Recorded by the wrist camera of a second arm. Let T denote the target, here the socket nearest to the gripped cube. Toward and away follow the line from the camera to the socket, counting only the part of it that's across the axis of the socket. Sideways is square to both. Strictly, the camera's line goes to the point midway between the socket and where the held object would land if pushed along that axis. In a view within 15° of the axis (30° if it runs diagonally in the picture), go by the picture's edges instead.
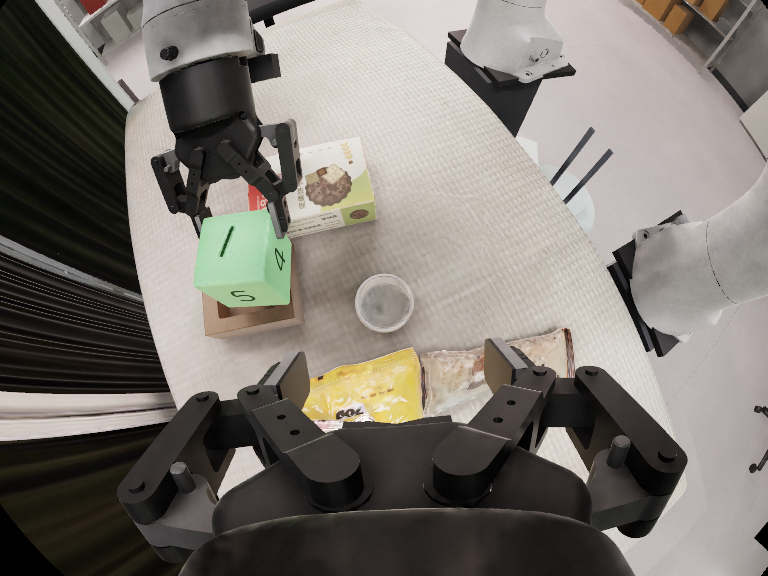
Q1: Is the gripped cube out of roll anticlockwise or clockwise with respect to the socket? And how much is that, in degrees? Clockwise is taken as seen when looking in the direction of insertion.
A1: clockwise, 9°
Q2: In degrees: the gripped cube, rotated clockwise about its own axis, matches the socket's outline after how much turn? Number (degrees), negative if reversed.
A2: -9
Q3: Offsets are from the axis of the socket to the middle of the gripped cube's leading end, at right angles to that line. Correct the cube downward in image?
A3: Yes
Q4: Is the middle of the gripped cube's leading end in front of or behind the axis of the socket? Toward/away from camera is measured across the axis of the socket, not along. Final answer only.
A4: in front
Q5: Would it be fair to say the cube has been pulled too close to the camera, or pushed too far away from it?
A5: pulled
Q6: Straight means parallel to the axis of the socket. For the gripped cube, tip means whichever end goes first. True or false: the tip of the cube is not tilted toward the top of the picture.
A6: True
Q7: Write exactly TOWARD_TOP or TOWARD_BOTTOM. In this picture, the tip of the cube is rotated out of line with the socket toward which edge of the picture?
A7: TOWARD_BOTTOM
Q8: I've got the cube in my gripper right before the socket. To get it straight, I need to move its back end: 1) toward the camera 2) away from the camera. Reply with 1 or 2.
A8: 1
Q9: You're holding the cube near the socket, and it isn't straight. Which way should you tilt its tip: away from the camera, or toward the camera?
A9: away
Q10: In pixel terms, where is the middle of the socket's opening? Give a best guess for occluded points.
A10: [242, 283]
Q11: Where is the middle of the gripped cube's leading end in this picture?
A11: [259, 274]
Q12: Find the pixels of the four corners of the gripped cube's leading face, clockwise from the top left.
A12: [233, 248], [293, 241], [290, 304], [226, 307]
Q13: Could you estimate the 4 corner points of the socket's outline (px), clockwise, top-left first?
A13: [214, 262], [268, 247], [275, 307], [217, 319]
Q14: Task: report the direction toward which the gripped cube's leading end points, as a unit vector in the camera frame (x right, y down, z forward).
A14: [0.05, 0.32, 0.95]
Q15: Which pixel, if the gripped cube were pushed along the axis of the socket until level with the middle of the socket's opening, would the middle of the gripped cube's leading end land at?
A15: [267, 280]
